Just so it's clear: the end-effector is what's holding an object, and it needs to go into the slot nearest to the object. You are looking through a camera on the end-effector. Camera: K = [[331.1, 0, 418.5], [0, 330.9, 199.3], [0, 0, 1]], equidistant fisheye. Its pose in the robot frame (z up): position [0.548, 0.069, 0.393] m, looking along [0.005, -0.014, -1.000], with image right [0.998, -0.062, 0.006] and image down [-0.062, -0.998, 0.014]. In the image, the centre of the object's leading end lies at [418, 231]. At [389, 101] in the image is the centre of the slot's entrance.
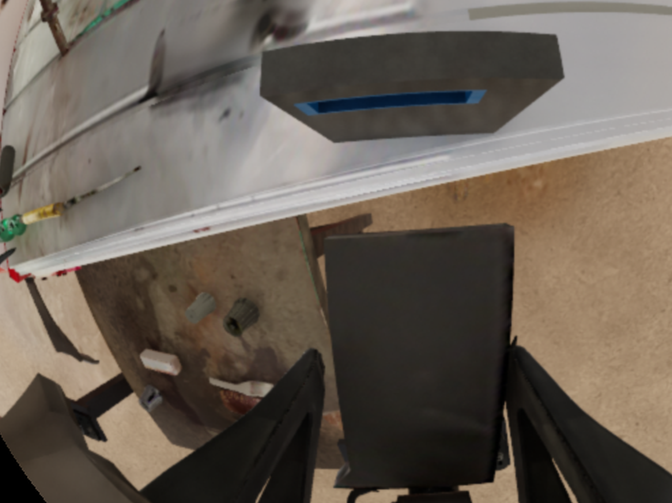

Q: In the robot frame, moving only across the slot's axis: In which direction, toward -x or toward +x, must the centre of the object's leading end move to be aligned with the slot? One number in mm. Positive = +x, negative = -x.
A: -7.5

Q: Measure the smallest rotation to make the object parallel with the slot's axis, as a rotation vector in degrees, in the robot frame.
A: [-1, 0, 0]

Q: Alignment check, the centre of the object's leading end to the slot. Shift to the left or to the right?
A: left

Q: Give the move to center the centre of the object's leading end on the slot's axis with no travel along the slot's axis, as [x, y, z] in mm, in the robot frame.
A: [-7.5, 0.0, -24.2]

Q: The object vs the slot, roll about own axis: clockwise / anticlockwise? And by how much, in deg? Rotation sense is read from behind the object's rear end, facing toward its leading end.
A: 0 degrees

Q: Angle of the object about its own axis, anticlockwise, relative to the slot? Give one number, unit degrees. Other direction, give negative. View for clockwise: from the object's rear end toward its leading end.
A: 0

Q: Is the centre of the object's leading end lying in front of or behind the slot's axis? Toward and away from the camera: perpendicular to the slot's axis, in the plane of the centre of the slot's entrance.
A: in front

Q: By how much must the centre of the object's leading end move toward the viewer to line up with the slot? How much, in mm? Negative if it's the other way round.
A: -24.5

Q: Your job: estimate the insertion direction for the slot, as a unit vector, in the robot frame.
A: [0.00, 1.00, 0.00]

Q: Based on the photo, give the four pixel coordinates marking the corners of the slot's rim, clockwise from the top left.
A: [306, 103], [472, 91], [466, 102], [318, 113]

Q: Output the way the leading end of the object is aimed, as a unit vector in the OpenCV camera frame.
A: [-0.07, -1.00, -0.03]

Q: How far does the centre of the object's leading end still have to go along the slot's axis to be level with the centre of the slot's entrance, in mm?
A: 44.4 mm

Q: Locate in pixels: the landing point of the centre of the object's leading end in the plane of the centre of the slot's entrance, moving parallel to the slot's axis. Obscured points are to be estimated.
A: [409, 76]
